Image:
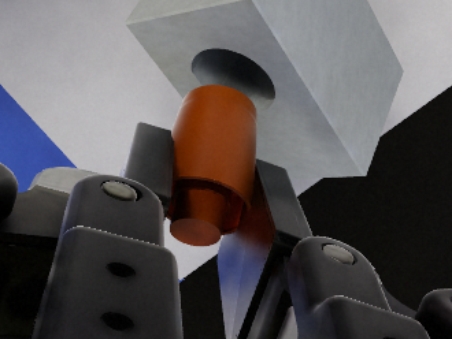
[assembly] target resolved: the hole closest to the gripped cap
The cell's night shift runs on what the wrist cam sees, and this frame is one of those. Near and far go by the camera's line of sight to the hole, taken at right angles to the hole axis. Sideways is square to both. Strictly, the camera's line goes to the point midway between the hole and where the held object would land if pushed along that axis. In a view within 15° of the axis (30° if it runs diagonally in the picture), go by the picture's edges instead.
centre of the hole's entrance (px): x=232, y=82
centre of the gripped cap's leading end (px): x=219, y=110
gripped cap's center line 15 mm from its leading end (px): x=207, y=171
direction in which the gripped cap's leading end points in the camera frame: [0.09, -0.77, 0.63]
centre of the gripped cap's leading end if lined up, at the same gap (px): x=213, y=117
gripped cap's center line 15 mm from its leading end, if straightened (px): x=188, y=169
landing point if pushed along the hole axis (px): x=238, y=74

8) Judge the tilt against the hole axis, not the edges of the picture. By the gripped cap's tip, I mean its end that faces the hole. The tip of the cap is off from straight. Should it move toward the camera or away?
toward

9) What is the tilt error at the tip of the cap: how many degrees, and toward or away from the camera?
7° away from the camera

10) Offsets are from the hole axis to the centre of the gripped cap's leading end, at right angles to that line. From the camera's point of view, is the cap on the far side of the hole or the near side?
The near side

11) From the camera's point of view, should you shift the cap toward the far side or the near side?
The far side

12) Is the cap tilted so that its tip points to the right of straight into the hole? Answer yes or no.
no

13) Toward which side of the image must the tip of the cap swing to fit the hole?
Right
